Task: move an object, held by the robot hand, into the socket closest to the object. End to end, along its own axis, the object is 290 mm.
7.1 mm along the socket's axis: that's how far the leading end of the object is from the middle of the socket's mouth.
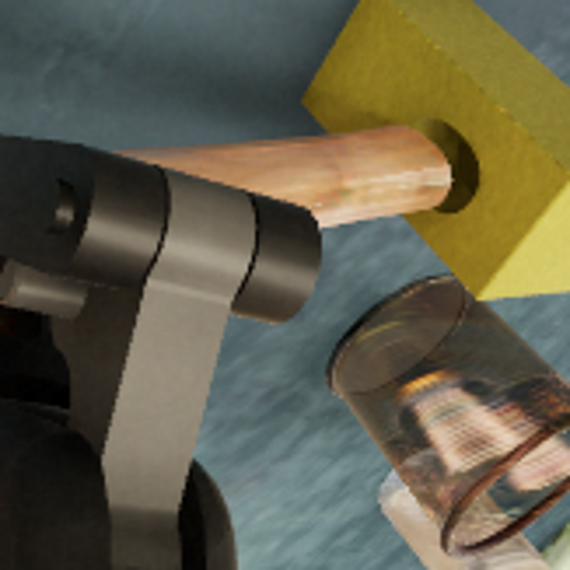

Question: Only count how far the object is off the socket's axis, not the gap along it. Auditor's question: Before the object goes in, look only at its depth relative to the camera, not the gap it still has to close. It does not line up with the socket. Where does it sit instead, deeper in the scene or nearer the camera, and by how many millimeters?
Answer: Deeper in the scene, 4.2 mm
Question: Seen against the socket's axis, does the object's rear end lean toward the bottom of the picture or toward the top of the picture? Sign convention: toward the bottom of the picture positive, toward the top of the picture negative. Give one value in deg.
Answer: +4
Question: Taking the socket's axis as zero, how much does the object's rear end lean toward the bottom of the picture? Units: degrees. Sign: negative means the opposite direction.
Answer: +4
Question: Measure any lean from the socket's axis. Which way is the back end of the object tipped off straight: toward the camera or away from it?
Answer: The back end is tipped toward the camera.
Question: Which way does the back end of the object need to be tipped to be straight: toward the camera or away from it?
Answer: The back end needs to be tipped away from the camera.
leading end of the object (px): (411,166)
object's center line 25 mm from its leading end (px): (372,172)
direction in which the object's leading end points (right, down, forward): [0.62, -0.14, 0.77]
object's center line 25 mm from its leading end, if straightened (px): (355,165)
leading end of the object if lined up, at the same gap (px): (422,165)
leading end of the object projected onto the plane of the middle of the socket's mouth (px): (426,166)
